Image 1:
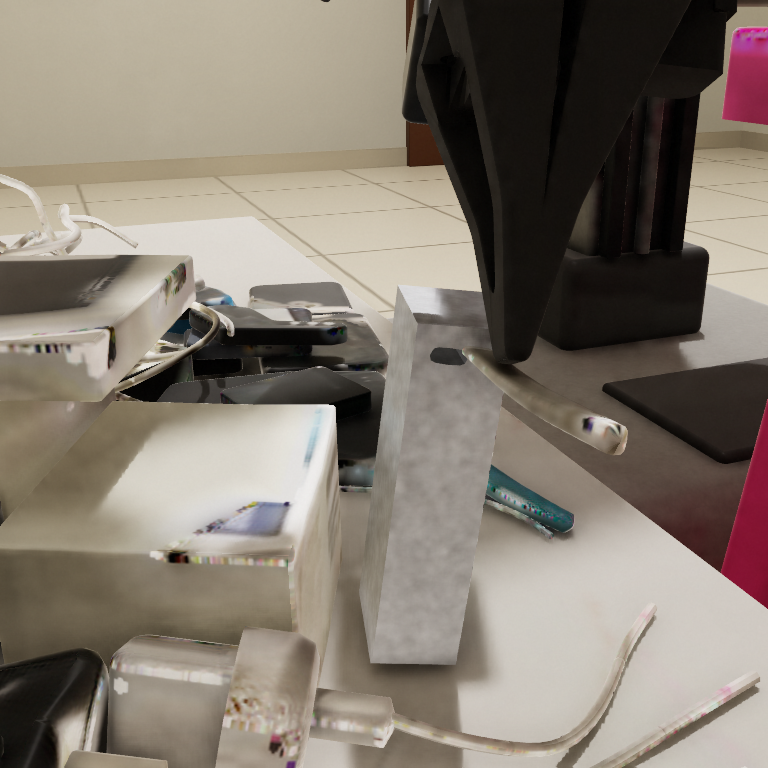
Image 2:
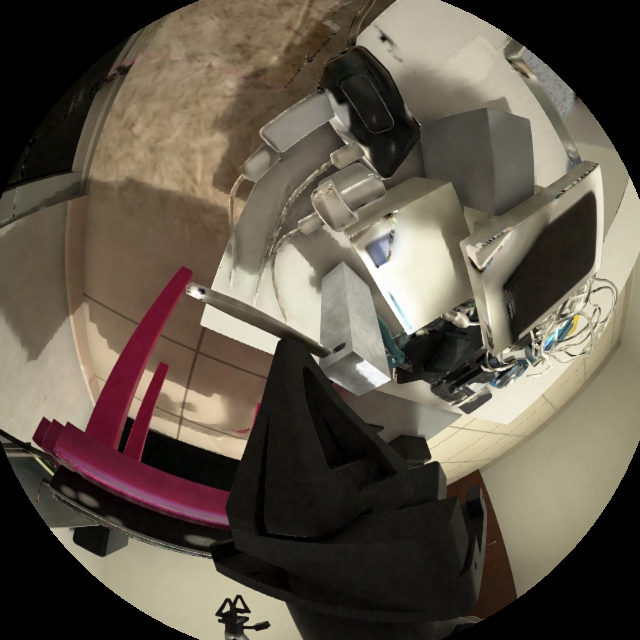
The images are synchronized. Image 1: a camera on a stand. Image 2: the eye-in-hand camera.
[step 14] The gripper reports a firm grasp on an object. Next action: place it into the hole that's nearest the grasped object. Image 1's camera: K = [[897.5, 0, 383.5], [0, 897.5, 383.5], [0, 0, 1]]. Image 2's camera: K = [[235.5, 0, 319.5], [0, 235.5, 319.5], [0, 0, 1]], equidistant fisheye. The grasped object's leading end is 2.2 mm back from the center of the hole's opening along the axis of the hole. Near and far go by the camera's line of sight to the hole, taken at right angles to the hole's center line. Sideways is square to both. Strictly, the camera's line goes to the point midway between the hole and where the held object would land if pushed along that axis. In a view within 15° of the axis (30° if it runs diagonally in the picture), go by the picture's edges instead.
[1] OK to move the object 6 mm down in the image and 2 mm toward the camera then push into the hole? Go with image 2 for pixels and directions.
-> No. That move goes the wrong way. Swing the object's rear end 8° up in the image and 5° away from the camera, pivoting on its leading end. Shift the object 6 mm up in the image and 2 mm toward the camera. Then slide it straight in.
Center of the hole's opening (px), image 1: (448, 356)
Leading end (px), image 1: (476, 351)
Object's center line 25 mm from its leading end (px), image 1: (510, 373)
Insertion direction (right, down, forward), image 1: [-0.12, -0.36, 0.92]
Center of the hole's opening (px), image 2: (339, 348)
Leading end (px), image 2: (328, 354)
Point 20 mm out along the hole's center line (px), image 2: (311, 327)
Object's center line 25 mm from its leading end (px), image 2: (289, 336)
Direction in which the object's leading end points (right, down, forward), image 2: [0.74, 0.42, 0.52]
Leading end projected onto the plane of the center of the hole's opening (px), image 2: (330, 356)
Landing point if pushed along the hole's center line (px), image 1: (474, 348)
